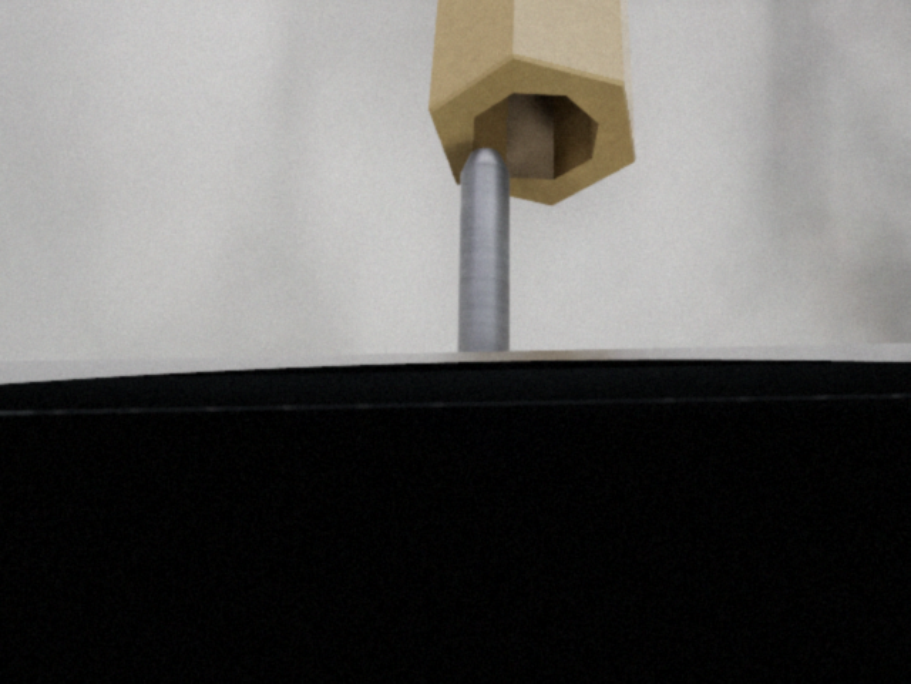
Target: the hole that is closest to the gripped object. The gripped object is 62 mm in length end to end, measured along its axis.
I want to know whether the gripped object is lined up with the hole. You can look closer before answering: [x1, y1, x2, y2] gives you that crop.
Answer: [310, 40, 660, 390]
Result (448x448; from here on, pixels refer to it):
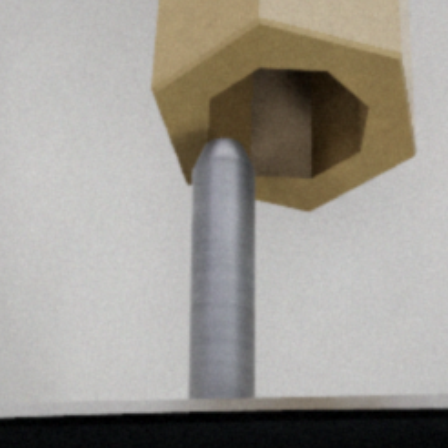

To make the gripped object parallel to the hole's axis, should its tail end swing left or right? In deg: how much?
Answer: left, 1°

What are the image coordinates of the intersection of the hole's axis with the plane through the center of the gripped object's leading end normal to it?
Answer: (286, 147)

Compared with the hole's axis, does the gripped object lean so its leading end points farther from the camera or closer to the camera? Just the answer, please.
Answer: closer

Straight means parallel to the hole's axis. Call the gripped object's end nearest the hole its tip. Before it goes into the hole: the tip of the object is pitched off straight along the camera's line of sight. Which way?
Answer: Toward the lens

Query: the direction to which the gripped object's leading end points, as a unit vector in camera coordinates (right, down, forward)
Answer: [0.02, -0.94, 0.35]

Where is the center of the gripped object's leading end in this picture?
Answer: (224, 145)

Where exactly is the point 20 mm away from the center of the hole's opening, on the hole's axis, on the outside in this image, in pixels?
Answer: (284, 294)

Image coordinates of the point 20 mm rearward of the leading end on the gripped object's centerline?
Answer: (222, 338)

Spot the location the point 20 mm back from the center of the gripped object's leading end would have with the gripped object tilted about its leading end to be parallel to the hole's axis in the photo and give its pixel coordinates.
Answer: (216, 317)

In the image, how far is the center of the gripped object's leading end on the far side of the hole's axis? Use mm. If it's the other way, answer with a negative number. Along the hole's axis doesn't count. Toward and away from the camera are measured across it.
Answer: 0.0

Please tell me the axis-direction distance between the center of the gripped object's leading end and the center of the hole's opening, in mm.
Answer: 2.7 mm

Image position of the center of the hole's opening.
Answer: (286, 126)

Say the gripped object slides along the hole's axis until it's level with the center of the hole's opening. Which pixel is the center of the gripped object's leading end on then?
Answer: (225, 124)

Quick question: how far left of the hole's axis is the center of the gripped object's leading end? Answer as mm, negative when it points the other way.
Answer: +6.0
